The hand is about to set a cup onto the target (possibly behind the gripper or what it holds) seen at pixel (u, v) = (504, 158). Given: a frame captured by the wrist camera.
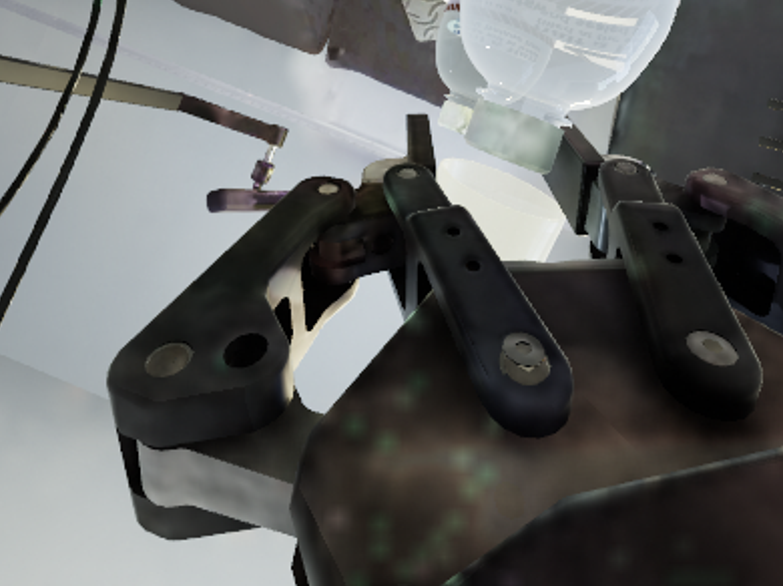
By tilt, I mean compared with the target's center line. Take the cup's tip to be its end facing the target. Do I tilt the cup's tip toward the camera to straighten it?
No.
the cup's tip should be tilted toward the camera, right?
no
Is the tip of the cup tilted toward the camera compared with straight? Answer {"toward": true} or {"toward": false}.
{"toward": true}
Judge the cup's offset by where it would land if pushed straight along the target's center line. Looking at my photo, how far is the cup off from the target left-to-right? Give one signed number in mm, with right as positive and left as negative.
+2 mm
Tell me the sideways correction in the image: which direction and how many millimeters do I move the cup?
Left, 2 mm
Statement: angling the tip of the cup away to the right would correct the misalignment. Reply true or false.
false
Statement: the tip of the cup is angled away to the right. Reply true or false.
true
